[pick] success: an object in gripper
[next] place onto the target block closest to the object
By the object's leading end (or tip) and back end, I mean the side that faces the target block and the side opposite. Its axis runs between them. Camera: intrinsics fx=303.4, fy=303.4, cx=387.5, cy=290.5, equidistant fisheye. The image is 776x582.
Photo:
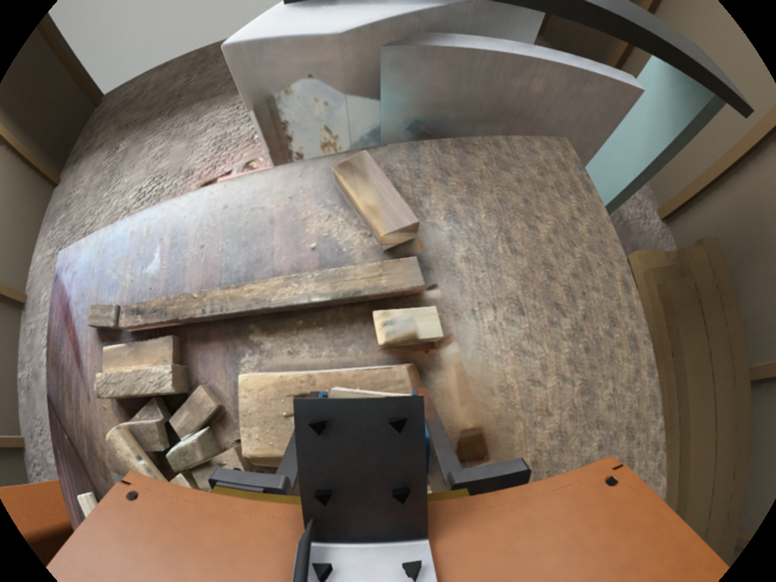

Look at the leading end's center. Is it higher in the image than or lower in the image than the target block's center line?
Higher

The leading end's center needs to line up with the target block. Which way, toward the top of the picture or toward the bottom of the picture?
Down

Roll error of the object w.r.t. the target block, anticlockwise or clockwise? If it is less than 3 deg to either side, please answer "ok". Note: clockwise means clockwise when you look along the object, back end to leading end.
Clockwise

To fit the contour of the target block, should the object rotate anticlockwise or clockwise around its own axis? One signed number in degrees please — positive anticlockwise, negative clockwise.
+11

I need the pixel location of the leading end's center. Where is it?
(371, 412)

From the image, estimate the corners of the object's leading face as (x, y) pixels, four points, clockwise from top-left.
(335, 387), (411, 394), (408, 436), (330, 428)

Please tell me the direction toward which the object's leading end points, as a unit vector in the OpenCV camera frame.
[-0.03, 0.28, 0.96]

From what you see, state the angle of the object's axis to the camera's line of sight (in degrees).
7

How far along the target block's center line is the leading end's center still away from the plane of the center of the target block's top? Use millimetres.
Unclear when looking along the axis: about 3 to 23 mm. A side view would settle it.

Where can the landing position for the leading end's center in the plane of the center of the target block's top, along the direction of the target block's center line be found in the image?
(372, 409)
